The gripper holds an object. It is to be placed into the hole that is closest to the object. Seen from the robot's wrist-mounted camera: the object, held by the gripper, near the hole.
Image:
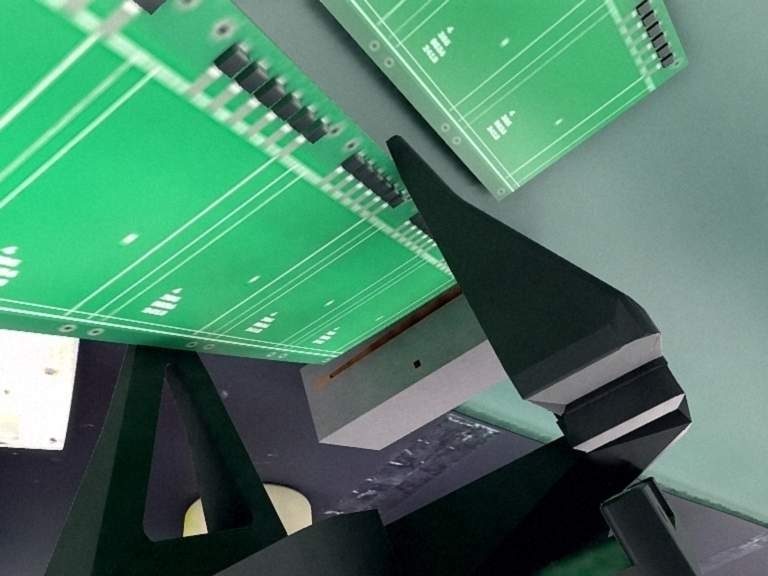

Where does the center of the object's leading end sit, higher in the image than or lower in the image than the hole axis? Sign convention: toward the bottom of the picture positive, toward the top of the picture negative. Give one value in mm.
-5.0
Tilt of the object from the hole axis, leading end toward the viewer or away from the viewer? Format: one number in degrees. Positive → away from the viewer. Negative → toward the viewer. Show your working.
Leading end at [404, 313]
50 mm back along its center line: [346, 292]
If it were straight, that would be at [320, 274]
The difference has a component of 27.2 px toward the viewer
At about 2.24 px/mm, that's 27.2 / 2.24 = 12.1 mm
Its tail end leans asin(12.1 / 50) = 14° that way, so its leading end points away from the viewer
Answer: 14
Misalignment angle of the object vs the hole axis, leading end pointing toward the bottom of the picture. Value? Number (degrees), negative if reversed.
-2
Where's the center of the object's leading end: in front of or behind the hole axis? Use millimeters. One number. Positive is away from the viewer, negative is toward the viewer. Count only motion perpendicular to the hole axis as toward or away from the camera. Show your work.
Leading end at [404, 313], hole at [402, 326]
Gap along the axis ≈ 5.7 mm
Pushed straight in, it lands at [411, 317]
Its miss has a component of 4.2 px toward the viewer
Scale that way ≈ 2.01 px/mm
Offset = 4.2 / 2.01 = 2.1 mm
Answer: -2.1
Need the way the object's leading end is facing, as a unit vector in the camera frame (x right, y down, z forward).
[0.40, 0.18, 0.90]
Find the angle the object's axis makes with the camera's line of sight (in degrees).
23°
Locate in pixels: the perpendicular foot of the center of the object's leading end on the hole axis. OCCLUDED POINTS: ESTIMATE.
[394, 323]
